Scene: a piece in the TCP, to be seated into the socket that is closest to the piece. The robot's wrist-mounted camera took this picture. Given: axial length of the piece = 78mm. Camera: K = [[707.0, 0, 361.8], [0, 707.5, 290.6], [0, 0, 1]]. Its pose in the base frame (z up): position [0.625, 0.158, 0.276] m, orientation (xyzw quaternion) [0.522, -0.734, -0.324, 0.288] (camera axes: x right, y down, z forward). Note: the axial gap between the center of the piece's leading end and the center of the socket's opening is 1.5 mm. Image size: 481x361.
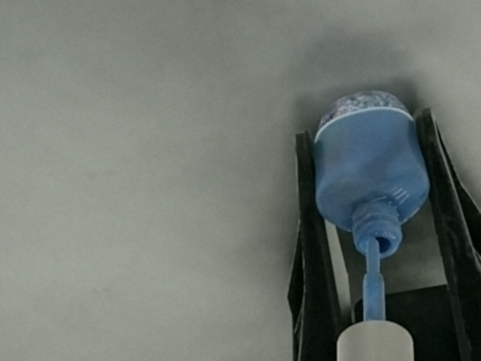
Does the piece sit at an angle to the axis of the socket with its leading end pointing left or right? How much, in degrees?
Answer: 4° right
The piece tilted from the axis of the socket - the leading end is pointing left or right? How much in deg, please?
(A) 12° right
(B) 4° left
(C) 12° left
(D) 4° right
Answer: D
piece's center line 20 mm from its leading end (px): (373, 296)
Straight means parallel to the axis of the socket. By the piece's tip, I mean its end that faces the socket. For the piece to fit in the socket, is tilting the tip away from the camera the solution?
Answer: No
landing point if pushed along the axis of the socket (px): (371, 234)
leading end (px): (372, 239)
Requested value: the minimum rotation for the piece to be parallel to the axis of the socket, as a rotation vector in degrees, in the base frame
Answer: [3, -5, 0]
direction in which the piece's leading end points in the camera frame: [-0.01, -0.73, 0.68]
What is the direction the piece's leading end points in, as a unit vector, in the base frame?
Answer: [-0.09, -0.05, -0.99]
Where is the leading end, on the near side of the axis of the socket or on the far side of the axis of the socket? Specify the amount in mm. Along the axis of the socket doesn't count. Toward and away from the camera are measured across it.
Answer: 4.4 mm to the near side
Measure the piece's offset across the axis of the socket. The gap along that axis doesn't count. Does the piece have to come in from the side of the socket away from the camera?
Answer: No
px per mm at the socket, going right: 3.8
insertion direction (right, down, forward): [-0.09, -0.78, 0.62]
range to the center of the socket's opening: 18.5 cm
